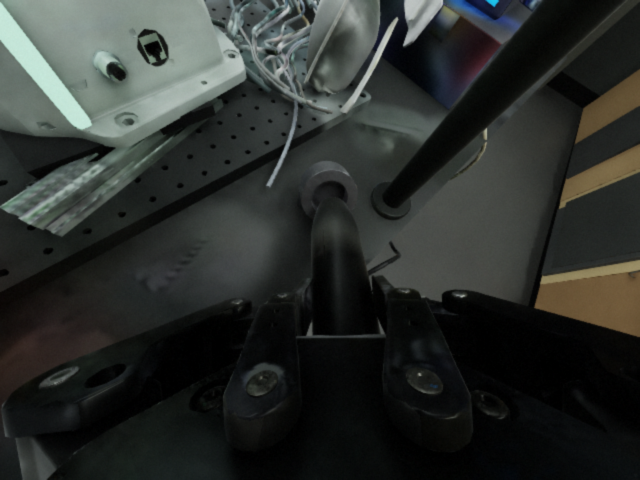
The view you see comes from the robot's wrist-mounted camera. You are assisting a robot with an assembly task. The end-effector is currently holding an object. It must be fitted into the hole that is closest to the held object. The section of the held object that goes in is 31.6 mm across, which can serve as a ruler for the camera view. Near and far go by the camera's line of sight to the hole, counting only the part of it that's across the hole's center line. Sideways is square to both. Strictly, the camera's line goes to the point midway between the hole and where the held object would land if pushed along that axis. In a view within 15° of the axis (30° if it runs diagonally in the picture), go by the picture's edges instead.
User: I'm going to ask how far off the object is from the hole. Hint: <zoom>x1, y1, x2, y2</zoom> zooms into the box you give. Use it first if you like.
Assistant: <zoom>240, 140, 430, 330</zoom>
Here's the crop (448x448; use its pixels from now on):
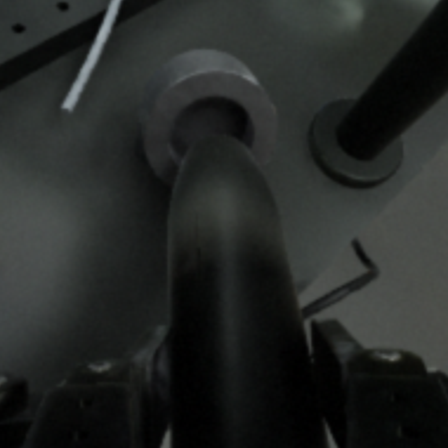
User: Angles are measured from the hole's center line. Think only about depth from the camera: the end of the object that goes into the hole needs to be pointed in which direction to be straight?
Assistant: Away from the camera
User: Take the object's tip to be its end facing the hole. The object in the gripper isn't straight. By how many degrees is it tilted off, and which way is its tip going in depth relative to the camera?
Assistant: 13.1°, tip toward the camera
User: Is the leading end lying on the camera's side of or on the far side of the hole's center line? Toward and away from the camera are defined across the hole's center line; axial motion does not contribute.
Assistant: Far side
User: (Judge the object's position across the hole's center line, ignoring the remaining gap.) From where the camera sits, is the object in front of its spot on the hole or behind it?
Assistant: behind
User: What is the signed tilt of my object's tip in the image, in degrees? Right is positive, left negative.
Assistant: 10.3°
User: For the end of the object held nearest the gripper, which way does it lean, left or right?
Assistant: left
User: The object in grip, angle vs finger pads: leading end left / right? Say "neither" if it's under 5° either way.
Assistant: neither
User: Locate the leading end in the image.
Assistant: (216, 157)
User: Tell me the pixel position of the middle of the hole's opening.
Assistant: (211, 139)
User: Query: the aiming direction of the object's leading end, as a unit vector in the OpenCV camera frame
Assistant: [-0.04, -0.79, 0.61]
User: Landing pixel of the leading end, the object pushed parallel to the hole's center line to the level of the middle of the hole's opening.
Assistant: (214, 152)
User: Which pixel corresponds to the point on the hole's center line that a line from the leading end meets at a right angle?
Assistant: (213, 144)
